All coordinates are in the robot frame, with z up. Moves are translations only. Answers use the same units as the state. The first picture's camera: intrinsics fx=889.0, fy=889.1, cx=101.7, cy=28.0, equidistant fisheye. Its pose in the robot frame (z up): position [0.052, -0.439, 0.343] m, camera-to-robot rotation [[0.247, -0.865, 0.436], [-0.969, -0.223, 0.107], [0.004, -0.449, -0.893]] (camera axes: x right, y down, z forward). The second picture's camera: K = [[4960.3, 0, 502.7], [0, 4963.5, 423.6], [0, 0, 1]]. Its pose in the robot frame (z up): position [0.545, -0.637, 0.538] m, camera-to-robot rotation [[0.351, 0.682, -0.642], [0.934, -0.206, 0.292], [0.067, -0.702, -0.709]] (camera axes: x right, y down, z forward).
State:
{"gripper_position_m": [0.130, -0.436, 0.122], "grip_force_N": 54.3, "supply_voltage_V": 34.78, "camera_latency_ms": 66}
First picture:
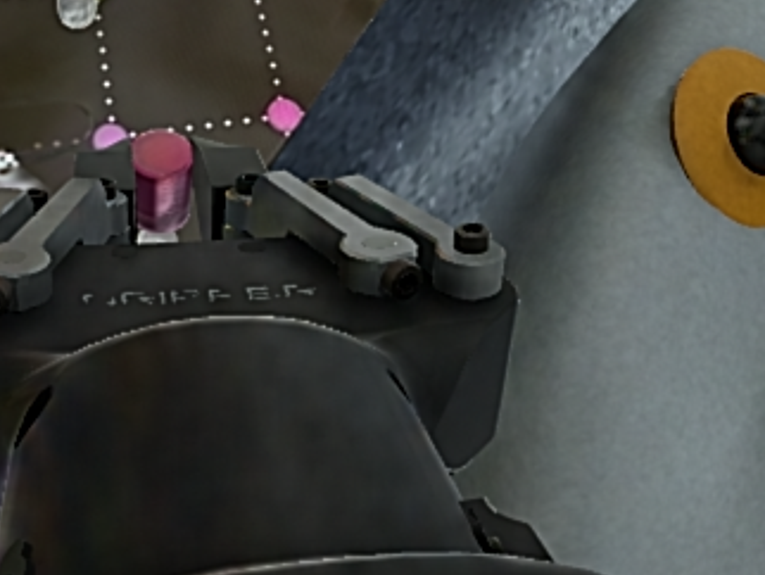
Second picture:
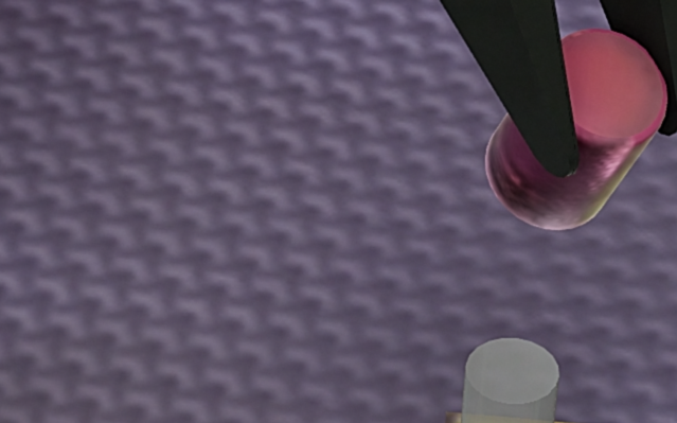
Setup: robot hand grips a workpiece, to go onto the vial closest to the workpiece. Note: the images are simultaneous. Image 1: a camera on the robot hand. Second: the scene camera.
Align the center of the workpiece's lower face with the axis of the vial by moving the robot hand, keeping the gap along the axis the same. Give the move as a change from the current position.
[0.000, -0.002, 0.000]

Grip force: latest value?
54.3 N
